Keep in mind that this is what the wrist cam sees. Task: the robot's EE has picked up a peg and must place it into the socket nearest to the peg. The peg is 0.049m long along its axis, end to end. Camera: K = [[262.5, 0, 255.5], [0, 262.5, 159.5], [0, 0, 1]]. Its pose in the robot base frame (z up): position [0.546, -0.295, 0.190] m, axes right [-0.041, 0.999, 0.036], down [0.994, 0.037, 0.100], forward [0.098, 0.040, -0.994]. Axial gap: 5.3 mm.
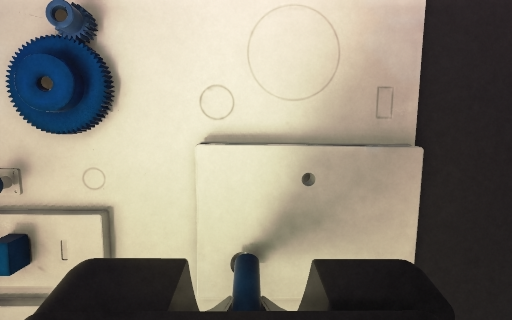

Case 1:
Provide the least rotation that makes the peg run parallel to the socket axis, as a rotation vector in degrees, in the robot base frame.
[0, -14, 0]
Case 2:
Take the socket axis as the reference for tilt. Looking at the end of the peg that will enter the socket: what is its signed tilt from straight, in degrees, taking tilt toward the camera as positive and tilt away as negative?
13.6°
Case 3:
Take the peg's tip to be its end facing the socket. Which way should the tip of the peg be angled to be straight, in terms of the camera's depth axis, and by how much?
Away from the camera, 13.6°
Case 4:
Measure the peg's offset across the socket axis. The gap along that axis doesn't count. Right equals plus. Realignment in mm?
-4 mm
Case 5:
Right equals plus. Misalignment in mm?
4 mm
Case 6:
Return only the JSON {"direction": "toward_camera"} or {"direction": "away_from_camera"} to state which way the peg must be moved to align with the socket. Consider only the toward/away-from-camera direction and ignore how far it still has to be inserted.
{"direction": "away_from_camera"}
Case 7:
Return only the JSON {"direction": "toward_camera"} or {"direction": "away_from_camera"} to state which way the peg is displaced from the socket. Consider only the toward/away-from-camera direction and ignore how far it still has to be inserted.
{"direction": "toward_camera"}
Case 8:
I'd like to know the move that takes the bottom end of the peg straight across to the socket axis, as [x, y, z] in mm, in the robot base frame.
[3.9, -3.4, 0.0]
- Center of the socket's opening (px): (241, 264)
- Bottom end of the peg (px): (247, 262)
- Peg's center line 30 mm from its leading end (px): (246, 300)
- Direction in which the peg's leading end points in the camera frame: [-0.02, -0.33, 0.94]
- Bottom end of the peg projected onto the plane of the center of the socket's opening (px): (247, 258)
